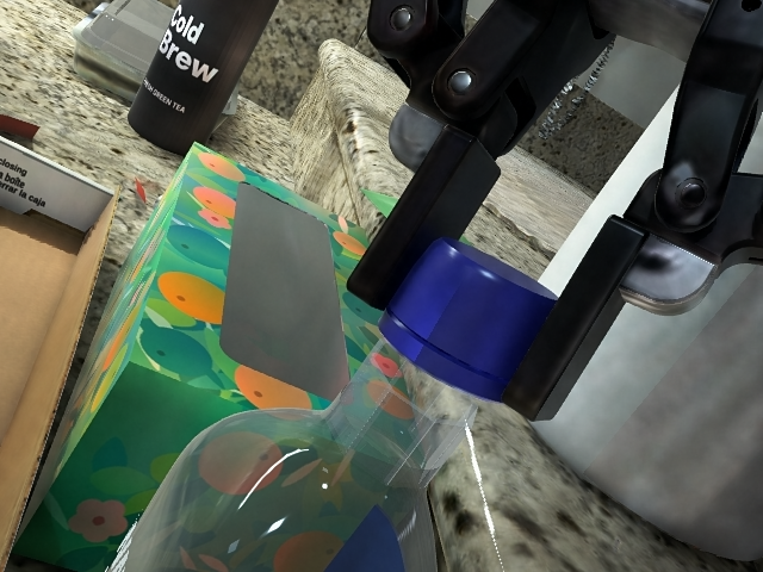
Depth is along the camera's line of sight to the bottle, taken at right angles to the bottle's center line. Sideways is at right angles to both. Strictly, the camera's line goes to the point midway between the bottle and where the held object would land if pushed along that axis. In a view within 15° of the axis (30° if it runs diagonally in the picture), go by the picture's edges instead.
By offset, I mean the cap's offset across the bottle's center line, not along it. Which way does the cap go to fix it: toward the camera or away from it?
Toward the camera, 1.8 mm.

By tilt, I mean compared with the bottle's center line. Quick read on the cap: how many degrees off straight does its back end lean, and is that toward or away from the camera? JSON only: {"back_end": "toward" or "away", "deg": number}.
{"back_end": "away", "deg": 9}

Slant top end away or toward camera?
toward

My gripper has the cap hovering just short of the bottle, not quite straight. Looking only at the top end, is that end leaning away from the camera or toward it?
Away from the camera.

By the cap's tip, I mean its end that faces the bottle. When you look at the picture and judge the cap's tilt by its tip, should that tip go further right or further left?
The tip should go further left.

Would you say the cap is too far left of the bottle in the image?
No

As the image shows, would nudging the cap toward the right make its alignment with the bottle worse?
Yes
